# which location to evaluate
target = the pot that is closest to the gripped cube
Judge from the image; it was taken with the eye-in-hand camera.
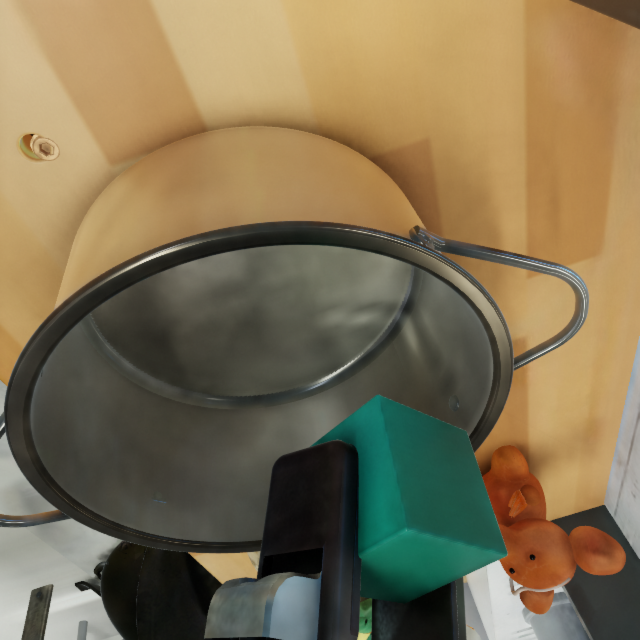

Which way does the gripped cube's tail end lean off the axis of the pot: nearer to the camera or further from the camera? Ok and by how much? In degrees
Further, 3 degrees
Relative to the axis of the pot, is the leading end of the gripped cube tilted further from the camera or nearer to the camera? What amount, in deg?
Nearer, 3 degrees
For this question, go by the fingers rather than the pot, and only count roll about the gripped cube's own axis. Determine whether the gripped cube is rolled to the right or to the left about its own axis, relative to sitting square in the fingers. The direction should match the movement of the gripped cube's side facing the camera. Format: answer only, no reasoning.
Left
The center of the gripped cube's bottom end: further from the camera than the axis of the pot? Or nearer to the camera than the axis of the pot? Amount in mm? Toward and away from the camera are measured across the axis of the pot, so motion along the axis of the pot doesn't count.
Nearer, 9.6 mm
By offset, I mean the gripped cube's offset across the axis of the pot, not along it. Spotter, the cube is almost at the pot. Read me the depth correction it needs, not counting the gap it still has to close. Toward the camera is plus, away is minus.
-9.6 mm
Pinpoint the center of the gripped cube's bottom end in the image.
[379, 444]
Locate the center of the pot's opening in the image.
[278, 435]
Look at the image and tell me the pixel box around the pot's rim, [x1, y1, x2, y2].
[26, 247, 497, 547]
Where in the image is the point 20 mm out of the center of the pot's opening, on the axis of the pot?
[289, 503]
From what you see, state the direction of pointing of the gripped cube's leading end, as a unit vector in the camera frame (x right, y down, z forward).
[-0.11, -0.72, 0.69]
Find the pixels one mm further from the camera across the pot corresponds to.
2.3
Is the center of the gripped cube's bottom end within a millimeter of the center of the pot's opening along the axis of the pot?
No
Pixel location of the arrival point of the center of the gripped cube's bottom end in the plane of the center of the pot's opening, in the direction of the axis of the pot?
[363, 392]
